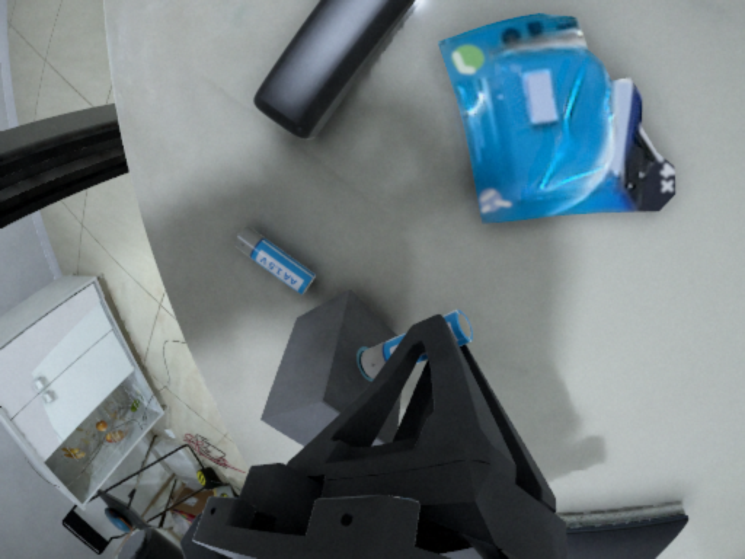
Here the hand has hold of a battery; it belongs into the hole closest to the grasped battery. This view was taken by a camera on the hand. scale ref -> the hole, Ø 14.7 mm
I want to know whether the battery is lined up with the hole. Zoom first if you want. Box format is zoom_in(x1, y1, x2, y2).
zoom_in(290, 290, 440, 440)
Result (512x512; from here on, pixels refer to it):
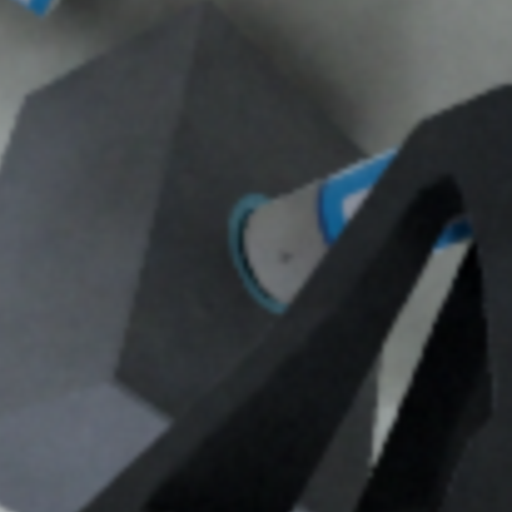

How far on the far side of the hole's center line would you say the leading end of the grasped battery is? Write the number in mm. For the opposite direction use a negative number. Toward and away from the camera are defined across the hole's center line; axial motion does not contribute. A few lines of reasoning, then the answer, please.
Leading end at (271,258), hole at (271,254)
Gap along the axis ≈ 6.1 mm
Pushed straight in, it lands at (236,271)
Its miss has a component of 38.7 px to the near side
Scale that way ≈ 4.12 px/mm
Offset = 38.7 / 4.12 = 9.4 mm
So: -9.4

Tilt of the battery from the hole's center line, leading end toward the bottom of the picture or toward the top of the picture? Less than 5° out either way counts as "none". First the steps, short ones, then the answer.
Leading end at (271,258)
10 mm back along its center line: (329,235)
If it were straight, that would be at (330,235)
The difference has a component of 0.7 px toward the top of the picture
At about 7.66 px/mm, that's 0.7 / 7.66 = 0.1 mm
Its back end leans asin(0.1 / 10) = 1° that way, so its leading end points toward the bottom of the picture
So: none

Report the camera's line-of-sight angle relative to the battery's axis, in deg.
54

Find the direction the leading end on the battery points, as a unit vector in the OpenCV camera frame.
[-0.76, 0.42, 0.49]

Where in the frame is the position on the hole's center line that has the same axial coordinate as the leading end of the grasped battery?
(305,241)

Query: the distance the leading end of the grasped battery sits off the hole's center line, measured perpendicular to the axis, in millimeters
9.4
